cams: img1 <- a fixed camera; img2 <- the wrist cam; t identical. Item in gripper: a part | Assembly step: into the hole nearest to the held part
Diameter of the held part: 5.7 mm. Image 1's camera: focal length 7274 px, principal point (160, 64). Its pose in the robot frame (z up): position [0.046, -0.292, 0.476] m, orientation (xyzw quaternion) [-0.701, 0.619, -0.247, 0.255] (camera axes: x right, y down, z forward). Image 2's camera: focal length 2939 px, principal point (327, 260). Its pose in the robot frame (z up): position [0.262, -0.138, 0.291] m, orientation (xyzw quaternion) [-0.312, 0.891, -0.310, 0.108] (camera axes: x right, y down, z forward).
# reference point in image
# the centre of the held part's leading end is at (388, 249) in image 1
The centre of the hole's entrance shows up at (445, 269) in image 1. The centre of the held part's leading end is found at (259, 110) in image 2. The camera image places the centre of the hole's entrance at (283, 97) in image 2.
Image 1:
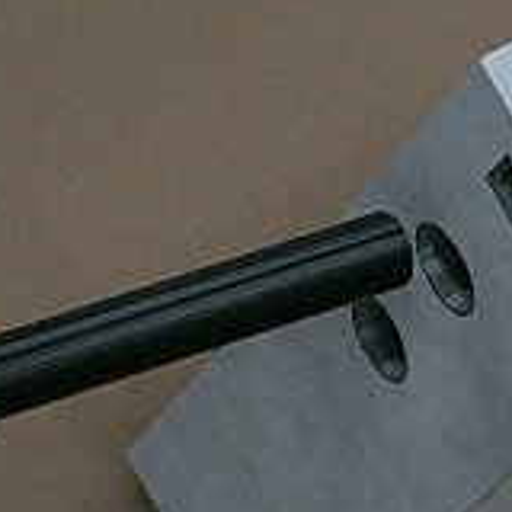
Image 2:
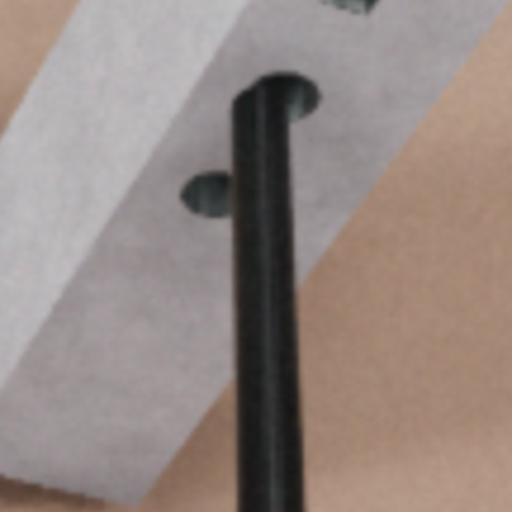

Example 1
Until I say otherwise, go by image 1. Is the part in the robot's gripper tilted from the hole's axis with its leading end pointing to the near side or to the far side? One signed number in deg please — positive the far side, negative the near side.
11
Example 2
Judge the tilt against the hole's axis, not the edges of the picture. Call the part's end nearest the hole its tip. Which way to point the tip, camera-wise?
Toward the camera.
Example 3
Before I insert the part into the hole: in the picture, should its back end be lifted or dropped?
Dropped
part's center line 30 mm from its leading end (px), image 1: (53, 358)
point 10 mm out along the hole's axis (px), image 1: (331, 326)
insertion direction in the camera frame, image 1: [0.83, -0.40, 0.39]
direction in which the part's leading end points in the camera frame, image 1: [0.80, -0.24, 0.55]
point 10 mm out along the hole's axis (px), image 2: (284, 174)
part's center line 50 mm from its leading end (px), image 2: (269, 452)
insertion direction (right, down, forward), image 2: [-0.03, -0.78, 0.62]
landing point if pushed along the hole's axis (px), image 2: (258, 84)
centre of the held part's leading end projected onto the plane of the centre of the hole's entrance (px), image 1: (428, 230)
